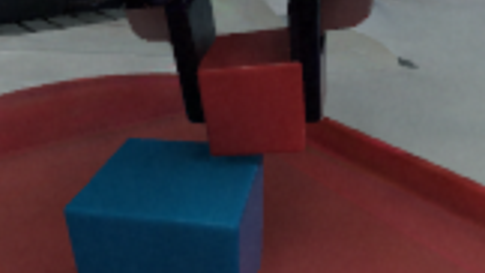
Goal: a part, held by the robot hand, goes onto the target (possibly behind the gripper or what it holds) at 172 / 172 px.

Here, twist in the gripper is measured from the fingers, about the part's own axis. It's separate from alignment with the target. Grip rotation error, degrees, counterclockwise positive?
+8.0°

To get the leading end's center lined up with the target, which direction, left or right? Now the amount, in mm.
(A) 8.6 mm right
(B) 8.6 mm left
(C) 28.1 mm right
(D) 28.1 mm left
D

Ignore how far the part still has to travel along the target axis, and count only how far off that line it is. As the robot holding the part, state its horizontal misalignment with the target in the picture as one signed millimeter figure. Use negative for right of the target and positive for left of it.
-28.1 mm

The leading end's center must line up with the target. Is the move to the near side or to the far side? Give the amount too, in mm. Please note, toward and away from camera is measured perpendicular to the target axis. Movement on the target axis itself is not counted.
near side, 17.4 mm

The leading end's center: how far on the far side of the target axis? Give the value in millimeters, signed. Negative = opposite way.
17.4
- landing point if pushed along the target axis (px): [258, 145]
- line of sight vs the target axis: 62.3°

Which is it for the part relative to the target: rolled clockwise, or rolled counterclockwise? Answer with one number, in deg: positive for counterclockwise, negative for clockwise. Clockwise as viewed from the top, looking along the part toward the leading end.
5.3
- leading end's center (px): [259, 132]
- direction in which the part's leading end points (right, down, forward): [0.17, 0.80, 0.58]

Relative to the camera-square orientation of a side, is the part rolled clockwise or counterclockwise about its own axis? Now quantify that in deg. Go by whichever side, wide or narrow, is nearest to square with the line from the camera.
clockwise, 5.4°

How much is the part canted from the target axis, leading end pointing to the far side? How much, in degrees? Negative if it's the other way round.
6.7

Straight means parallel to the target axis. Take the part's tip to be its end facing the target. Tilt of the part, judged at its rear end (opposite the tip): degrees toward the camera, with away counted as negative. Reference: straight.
6.7°
